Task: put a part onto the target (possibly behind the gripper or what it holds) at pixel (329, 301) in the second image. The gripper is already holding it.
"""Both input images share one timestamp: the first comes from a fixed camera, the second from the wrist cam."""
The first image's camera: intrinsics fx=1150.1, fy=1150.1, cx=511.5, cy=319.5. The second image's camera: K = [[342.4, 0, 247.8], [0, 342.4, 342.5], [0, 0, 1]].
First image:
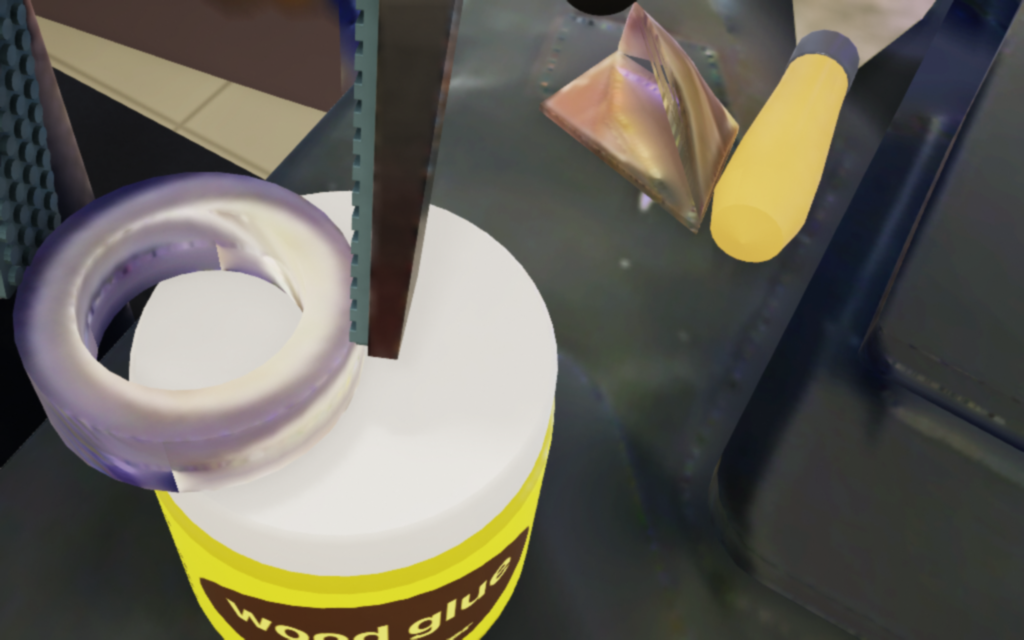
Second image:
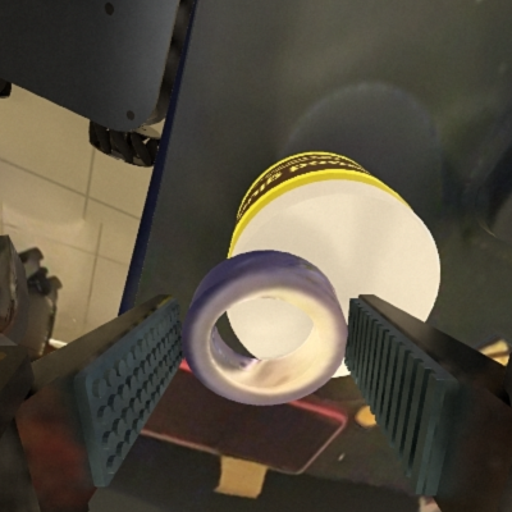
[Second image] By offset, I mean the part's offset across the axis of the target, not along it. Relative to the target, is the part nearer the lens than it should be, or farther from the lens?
Farther

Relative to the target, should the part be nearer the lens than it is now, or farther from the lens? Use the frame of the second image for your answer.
Nearer

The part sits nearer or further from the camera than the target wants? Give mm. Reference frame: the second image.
Further, 2.6 mm.

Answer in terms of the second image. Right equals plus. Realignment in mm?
24.1 mm

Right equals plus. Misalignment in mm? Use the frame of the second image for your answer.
-24.1 mm

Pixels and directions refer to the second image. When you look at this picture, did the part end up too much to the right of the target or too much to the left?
left
